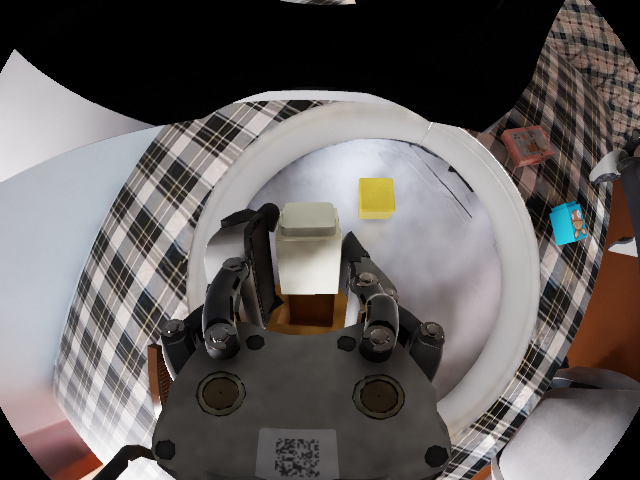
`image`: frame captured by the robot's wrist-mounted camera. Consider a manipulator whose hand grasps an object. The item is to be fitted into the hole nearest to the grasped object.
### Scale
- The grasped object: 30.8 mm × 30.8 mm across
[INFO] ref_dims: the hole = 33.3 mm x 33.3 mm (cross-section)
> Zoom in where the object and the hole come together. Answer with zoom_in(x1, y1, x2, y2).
zoom_in(220, 160, 440, 380)
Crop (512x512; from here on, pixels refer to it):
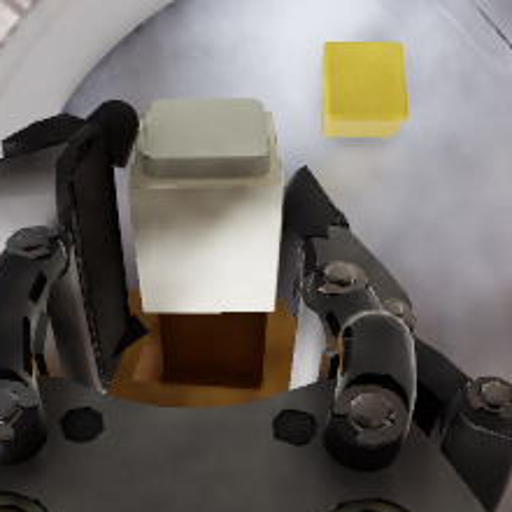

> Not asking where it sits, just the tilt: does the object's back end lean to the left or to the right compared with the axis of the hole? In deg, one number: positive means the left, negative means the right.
0

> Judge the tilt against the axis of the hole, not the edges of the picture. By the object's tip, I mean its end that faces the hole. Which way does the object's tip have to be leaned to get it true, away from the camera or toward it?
Toward

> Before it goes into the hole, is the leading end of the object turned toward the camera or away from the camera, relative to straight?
away

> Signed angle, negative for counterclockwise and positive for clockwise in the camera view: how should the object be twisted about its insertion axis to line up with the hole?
7°

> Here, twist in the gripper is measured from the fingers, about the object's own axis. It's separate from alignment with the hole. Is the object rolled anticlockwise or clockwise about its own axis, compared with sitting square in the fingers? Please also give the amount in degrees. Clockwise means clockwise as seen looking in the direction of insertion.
0 deg
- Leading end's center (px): x=209, y=267
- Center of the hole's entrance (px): x=204, y=344
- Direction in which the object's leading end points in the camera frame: [-0.01, 0.81, 0.58]
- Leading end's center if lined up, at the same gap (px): x=201, y=267
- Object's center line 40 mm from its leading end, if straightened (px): x=204, y=115
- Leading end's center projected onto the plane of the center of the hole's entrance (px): x=212, y=345
